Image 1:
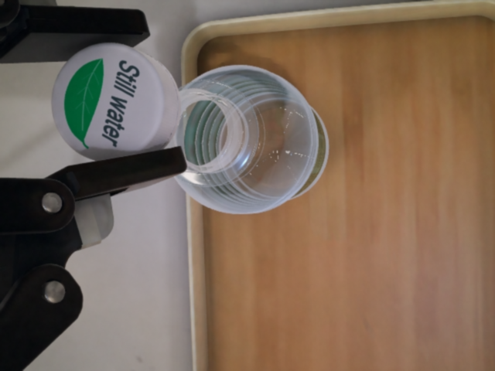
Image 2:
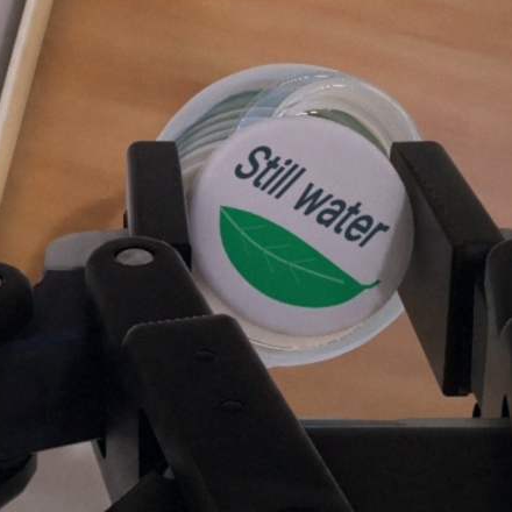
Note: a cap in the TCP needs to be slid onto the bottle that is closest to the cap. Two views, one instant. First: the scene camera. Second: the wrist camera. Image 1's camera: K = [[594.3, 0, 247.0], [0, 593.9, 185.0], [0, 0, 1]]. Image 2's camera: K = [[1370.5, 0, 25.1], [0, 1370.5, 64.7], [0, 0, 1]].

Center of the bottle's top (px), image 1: [191, 130]
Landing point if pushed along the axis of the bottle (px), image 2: [278, 245]
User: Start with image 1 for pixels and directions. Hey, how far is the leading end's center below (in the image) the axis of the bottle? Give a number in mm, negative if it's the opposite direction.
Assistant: -2.2
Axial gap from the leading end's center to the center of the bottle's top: 9.3 mm
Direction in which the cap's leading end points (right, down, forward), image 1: [0.15, -0.03, 0.99]
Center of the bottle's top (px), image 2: [342, 154]
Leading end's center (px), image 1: [126, 107]
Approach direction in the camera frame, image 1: [0.19, -0.03, 0.98]
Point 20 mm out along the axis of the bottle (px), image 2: [365, 131]
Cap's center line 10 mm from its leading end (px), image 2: [295, 228]
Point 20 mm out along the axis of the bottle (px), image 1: [170, 126]
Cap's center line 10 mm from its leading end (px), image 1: [113, 104]
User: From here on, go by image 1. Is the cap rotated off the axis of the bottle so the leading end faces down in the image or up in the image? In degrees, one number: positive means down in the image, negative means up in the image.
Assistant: 1
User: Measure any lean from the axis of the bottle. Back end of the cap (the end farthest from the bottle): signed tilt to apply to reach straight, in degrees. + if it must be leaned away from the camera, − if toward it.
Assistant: 3°
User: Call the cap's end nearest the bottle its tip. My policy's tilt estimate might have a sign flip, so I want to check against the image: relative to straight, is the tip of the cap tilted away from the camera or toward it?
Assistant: The tip is tilted away from the camera.
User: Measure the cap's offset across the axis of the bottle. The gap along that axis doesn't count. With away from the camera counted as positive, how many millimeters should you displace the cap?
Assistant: -17.8 mm
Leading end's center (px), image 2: [286, 239]
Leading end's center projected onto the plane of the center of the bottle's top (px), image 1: [138, 110]
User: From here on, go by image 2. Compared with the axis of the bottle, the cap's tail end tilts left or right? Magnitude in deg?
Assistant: 0°
